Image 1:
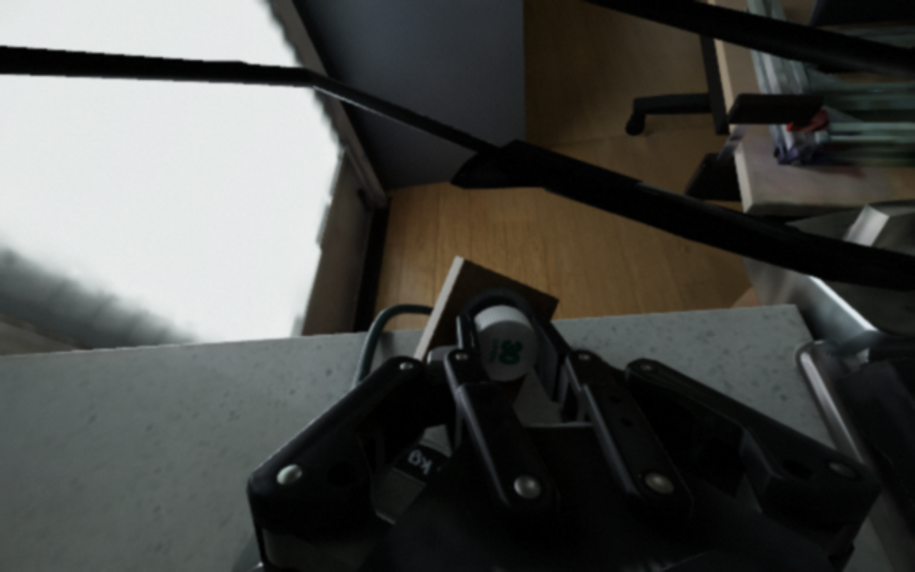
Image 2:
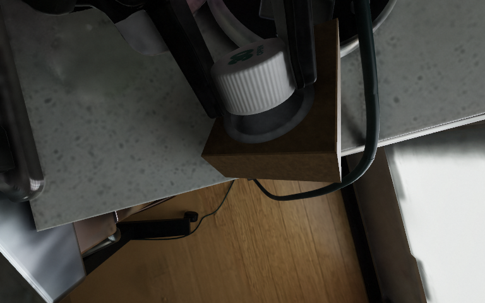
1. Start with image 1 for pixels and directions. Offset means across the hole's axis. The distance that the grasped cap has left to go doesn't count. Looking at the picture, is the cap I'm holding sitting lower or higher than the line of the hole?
lower
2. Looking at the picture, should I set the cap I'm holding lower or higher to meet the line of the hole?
higher
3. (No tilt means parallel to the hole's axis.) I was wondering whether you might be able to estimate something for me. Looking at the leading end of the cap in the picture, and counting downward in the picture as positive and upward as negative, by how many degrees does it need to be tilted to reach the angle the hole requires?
+10°
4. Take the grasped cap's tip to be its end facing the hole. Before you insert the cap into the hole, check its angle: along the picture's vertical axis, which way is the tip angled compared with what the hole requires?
Up
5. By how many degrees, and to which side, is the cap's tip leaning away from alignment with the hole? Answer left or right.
8 degrees, right
